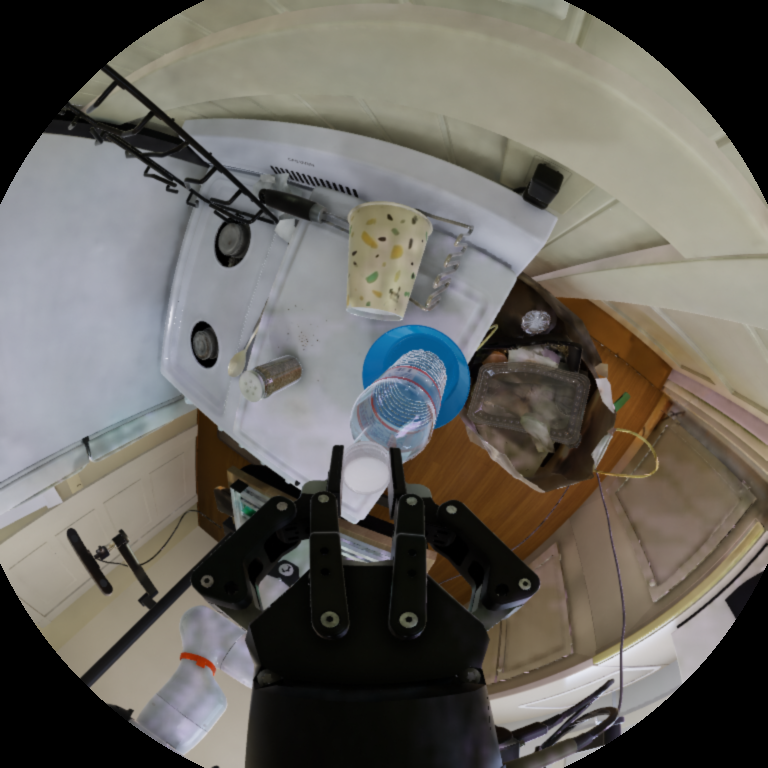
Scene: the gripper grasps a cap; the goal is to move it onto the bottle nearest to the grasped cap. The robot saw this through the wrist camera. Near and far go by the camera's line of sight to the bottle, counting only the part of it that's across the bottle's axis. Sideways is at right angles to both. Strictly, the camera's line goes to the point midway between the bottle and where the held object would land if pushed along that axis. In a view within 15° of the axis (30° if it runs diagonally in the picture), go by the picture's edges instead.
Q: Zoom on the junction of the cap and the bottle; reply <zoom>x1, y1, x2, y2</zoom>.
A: <zoom>320, 410, 420, 510</zoom>
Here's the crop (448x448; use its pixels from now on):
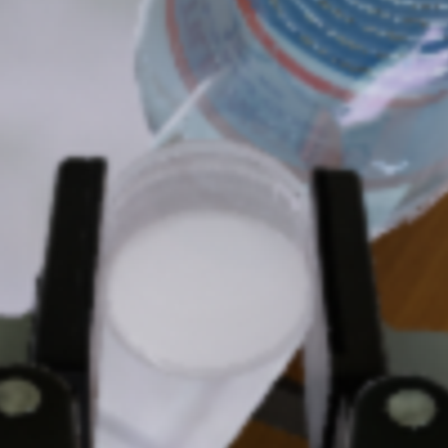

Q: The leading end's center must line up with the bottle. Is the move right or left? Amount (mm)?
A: left, 0.4 mm
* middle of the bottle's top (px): [228, 194]
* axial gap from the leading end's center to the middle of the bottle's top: 9.1 mm
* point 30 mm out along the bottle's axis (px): [145, 317]
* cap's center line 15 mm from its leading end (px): [208, 301]
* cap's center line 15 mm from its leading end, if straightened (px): [164, 295]
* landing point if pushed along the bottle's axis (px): [229, 198]
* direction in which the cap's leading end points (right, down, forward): [-0.07, -0.32, 0.95]
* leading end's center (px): [206, 232]
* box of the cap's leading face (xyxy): [96, 138, 315, 318]
